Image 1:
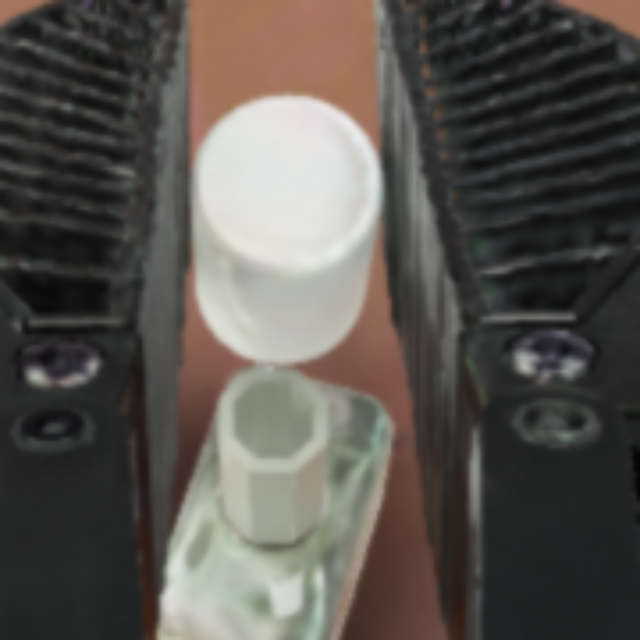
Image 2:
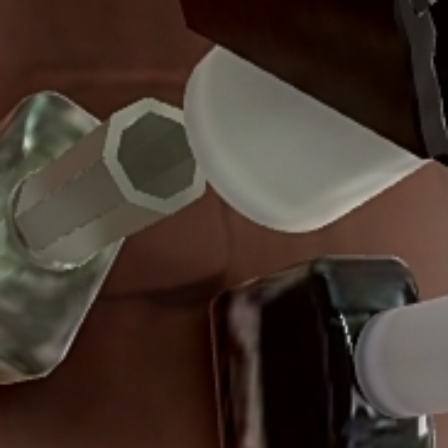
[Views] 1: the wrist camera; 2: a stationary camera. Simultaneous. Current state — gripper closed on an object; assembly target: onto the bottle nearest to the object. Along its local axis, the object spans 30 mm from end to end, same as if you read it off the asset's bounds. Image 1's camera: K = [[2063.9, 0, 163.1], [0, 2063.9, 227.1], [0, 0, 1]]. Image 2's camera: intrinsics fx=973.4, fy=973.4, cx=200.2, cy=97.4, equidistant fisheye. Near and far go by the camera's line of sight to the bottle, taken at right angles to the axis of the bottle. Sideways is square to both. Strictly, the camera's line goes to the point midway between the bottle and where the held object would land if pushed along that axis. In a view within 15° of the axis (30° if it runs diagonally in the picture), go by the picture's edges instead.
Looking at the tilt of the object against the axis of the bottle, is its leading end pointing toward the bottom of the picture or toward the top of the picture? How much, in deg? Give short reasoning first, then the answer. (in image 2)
Leading end at [275, 134]
10 mm back along its center line: [351, 74]
If it were straight, that would be at [353, 90]
The difference has a component of 14.2 px toward the top of the picture
At about 14.26 px/mm, that's 14.2 / 14.26 = 1.0 mm
Its tail end leans asin(1.0 / 10) = 6° that way, so its leading end points toward the bottom of the picture
Answer: 6 deg down

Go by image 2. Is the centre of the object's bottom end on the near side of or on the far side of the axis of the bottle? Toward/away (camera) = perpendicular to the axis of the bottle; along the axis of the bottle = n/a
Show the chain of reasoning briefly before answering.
Image 2: leading end at [275, 134], bottle at [158, 155]
Image 1: leading end at [280, 282], bottle at [273, 419]
Let g be the gap along the axis, d the offset away from image 2's camera, and s the offset downward in image 2
s ≈ 3.6 mm
In image 2 it looks 8.6 mm out along the axis: 0.53 g + 0.85 d - 0.03 s = 8.6
In image 1 it looks 13.0 mm out along the axis: 0.33 g - 0.66 d + 0.68 s = 13.0
Solving: g = 23.3 mm, d = -4.3 mm
Answer: near side

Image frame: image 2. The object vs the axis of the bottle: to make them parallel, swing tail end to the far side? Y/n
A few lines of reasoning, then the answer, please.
Leading end at [275, 134]
10 mm back along its center line: [351, 74]
If it were straight, that would be at [353, 90]
The difference has a component of 7.9 px to the far side
At about 10.23 px/mm, that's 7.9 / 10.23 = 0.8 mm
Its tail end leans asin(0.8 / 10) = 5° that way, so its leading end points to the near side
Answer: no
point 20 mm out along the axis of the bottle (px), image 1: [273, 349]
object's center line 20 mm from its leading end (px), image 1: [284, 218]
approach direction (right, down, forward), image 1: [0.05, 0.42, 0.91]
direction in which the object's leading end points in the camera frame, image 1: [0.04, 0.30, 0.95]
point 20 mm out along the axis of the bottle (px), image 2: [266, 87]
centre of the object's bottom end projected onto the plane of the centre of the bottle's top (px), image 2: [143, 205]
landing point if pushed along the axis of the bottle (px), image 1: [279, 368]

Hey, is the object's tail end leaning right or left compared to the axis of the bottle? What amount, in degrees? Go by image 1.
1 deg right
